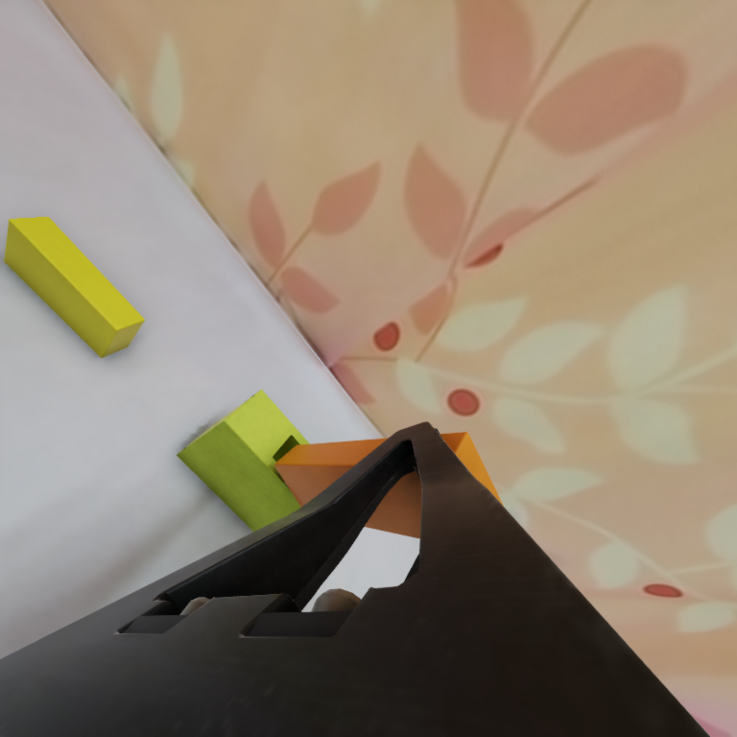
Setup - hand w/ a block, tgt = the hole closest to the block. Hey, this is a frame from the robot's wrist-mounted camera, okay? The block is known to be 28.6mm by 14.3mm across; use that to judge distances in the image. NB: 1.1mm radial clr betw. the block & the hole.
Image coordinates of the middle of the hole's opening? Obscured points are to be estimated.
(302, 467)
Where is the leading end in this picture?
(301, 479)
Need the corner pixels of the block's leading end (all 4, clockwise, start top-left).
(273, 464), (296, 444), (326, 492), (305, 514)
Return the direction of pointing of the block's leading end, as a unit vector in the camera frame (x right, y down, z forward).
[-0.69, 0.22, 0.69]
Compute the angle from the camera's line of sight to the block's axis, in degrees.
32
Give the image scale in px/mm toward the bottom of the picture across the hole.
2.1
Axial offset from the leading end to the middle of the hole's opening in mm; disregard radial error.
5 mm
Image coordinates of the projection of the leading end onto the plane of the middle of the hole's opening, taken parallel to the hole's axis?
(294, 481)
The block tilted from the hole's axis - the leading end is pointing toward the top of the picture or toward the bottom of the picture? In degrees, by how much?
12° up
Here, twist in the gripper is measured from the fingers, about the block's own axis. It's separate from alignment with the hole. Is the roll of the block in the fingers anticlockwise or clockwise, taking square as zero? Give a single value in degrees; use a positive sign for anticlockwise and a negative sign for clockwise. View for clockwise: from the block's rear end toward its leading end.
0
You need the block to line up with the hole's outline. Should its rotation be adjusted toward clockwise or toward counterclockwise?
It should be adjusted toward counterclockwise.
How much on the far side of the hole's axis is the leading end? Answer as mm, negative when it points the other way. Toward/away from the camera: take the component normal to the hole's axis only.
-7
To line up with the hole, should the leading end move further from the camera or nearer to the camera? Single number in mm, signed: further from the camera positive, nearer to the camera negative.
+7
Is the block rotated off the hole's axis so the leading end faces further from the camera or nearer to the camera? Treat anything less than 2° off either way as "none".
Further
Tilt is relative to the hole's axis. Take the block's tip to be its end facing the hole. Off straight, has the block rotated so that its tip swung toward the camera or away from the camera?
Away from the camera
